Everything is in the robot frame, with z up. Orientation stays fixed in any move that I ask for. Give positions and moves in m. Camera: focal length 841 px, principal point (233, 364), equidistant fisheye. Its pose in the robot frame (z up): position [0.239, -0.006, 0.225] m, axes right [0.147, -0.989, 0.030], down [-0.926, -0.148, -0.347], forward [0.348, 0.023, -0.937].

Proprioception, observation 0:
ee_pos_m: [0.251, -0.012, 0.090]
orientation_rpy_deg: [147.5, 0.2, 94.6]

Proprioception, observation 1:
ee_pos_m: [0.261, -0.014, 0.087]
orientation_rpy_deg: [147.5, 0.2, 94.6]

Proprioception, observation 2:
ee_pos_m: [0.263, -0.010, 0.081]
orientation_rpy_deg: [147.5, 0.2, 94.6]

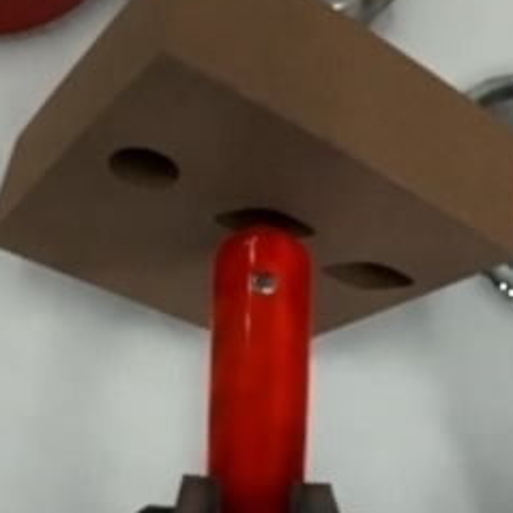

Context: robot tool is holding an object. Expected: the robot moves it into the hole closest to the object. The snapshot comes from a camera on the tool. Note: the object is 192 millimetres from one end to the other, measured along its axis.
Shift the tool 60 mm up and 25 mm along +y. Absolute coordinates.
[0.263, 0.015, 0.141]
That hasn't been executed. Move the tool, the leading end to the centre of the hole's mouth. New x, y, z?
[0.264, -0.010, 0.081]
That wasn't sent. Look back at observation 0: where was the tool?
[0.251, -0.012, 0.090]
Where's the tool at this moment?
[0.263, -0.010, 0.081]
